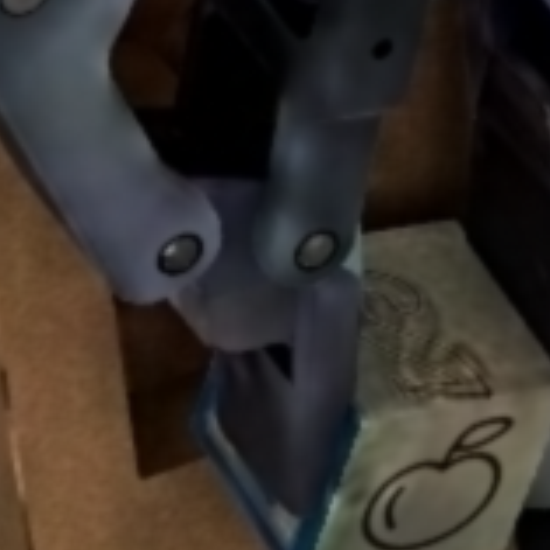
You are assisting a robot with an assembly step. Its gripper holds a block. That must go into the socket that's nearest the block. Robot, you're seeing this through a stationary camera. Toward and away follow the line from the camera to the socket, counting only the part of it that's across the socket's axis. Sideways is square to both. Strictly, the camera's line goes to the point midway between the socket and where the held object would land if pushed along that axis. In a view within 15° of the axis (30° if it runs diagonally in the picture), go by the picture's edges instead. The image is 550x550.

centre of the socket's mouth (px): (239, 337)
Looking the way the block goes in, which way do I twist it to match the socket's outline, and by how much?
Counterclockwise, 15.3°
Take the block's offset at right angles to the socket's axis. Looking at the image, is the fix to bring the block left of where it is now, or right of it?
The fix is to bring it left.
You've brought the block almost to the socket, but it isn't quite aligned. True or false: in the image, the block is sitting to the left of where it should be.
False
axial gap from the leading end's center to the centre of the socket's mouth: 0.0058 m
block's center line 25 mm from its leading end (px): (416, 463)
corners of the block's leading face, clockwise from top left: (246, 250), (456, 216), (391, 390), (186, 426)
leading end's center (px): (320, 321)
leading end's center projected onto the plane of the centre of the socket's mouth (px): (300, 299)
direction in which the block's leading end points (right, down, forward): [-0.42, -0.68, 0.60]
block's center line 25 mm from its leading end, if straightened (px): (412, 423)
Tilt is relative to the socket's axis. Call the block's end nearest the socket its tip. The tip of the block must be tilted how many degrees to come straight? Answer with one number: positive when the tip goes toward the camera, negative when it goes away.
-14.3°
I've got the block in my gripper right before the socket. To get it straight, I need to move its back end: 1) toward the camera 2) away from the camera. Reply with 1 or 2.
1
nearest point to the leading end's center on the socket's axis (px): (260, 360)
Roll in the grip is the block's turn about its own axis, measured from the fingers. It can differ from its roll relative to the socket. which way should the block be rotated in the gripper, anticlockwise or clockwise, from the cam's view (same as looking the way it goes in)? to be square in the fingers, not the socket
anticlockwise
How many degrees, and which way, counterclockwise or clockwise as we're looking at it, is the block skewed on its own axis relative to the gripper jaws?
9.8 degrees clockwise
